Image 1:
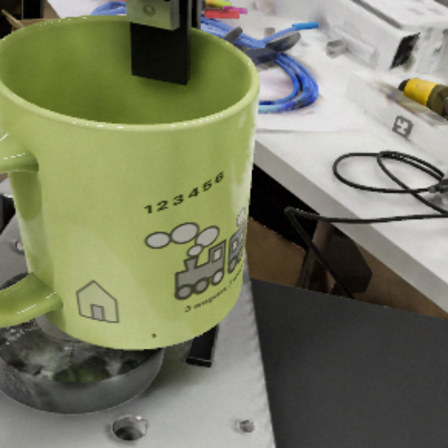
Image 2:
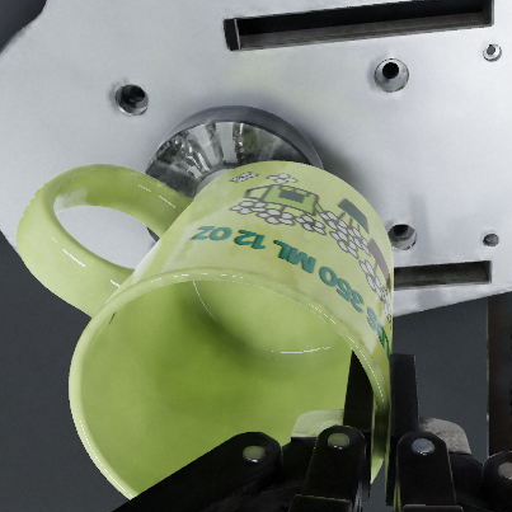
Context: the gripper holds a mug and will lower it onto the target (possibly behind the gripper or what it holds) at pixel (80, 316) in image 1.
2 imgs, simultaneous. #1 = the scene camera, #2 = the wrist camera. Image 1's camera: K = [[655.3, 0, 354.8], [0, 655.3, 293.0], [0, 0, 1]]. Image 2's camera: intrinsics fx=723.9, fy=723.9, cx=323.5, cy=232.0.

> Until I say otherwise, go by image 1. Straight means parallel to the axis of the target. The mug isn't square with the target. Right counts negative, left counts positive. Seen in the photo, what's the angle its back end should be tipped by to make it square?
-8°
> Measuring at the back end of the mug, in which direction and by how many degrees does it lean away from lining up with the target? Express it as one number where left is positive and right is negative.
+8°
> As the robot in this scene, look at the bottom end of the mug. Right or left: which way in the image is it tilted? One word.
right
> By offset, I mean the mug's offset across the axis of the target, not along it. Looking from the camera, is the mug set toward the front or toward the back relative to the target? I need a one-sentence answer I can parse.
It is set toward the back.
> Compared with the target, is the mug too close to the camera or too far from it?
Too far
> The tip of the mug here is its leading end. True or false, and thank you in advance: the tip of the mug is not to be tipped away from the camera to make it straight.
True
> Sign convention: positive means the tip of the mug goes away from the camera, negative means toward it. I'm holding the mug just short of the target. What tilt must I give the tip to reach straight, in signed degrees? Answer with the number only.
-2
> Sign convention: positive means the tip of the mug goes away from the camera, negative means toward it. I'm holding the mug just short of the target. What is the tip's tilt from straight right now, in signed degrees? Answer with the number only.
2
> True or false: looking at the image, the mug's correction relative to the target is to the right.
False
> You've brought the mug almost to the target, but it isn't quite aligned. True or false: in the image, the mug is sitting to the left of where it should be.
False
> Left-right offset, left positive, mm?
-22 mm
